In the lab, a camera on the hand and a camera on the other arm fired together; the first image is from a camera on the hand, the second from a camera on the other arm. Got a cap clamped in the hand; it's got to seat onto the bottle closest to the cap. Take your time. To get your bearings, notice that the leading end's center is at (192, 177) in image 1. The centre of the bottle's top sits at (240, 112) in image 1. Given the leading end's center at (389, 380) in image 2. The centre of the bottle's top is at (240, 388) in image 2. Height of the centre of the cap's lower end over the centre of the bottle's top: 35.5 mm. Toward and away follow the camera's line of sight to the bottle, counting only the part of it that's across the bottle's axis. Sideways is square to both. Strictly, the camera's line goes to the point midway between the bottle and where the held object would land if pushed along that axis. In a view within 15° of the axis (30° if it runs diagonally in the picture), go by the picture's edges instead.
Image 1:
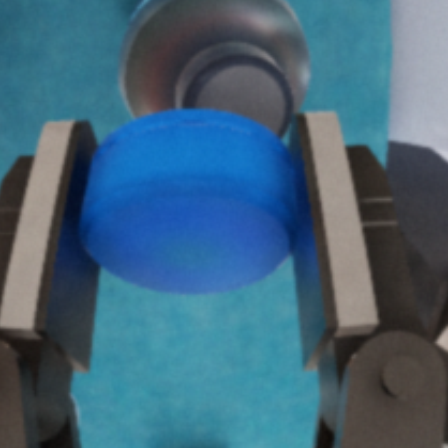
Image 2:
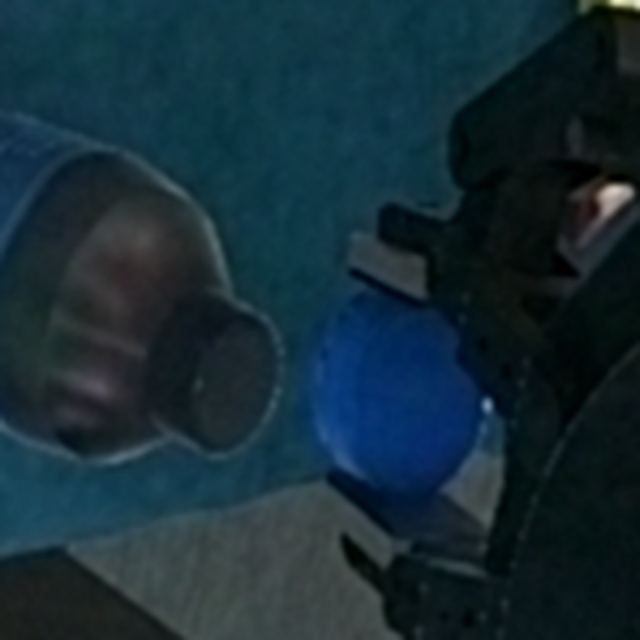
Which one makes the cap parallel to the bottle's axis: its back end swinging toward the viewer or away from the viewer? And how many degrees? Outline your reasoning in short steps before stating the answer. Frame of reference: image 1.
Leading end at (192, 177)
10 mm back along its center line: (191, 226)
If it were straight, that would be at (198, 205)
The difference has a component of 19.9 px away from the viewer
At about 5.57 px/mm, that's 19.9 / 5.57 = 3.6 mm
Its back end leans asin(3.6 / 10) = 21° that way, so its leading end points toward the viewer
Answer: toward, 21°
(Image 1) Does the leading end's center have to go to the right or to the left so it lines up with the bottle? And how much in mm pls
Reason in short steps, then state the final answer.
Leading end at (192, 177), bottle at (240, 112)
Gap along the axis ≈ 35.5 mm
Pushed straight on, it lands at (178, 112)
Its miss has a component of 57.9 px to the left
Scale that way ≈ 4.23 px/mm
Offset = 57.9 / 4.23 = 13.7 mm
Answer: right, 13.7 mm
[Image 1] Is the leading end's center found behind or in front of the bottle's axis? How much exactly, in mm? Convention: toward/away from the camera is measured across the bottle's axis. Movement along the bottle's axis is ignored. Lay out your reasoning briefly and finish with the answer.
Image 1: leading end at (192, 177), bottle at (240, 112)
Image 2: leading end at (389, 380), bottle at (240, 388)
Let g be the gap along the axis, d the offset away from image 1's camera, and s the offset to the right in image 1
s ≈ -13.7 mm
In image 1 it looks 5.5 mm out along the axis: 0.36 g + 0.92 d + 0.15 s = 5.5
In image 2 it looks 25.6 mm out along the axis: 0.79 g - 0.48 d + 0.38 s = 25.6
Solving: g = 35.5 mm, d = -5.7 mm
Answer: in front, 5.7 mm
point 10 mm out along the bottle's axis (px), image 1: (248, 126)
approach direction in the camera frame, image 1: [-0.14, -0.43, 0.89]
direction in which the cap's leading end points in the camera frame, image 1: [-0.02, -0.77, 0.64]
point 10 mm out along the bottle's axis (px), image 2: (275, 408)
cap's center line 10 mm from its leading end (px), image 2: (413, 393)
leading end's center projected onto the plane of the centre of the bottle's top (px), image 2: (259, 311)
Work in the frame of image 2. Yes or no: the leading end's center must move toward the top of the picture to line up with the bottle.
no
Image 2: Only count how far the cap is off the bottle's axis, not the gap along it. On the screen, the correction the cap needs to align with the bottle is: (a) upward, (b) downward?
(b) downward
